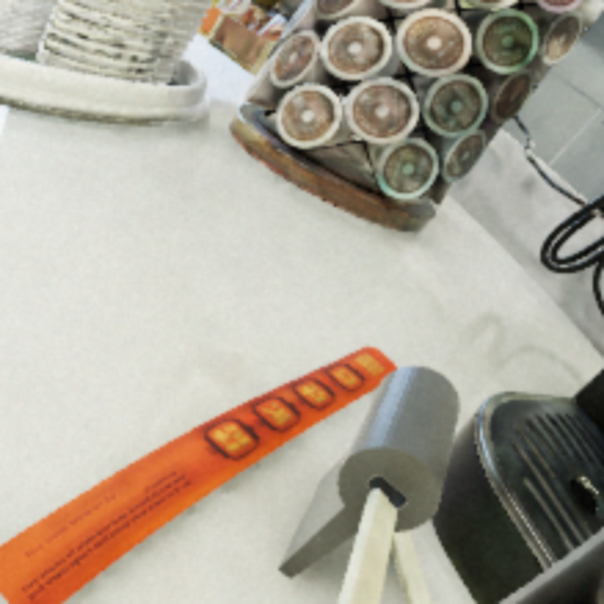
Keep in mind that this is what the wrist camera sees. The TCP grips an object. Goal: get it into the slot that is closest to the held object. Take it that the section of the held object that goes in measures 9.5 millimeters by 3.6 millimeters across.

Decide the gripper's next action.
Tilt the object's back end 3° to the left and 5° further from the camera, pivoting on its leading end. Twist it 14° anticlockwise, as seen from its back end. Then push it straight in.
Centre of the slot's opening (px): (387, 492)
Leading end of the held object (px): (384, 500)
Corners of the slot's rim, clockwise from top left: (365, 484), (378, 473), (409, 500), (396, 509)
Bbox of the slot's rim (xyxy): [365, 473, 409, 509]
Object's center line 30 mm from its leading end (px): (366, 575)
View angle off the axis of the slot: 38°
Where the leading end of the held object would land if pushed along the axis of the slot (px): (386, 491)
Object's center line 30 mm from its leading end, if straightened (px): (356, 581)
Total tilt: 5°
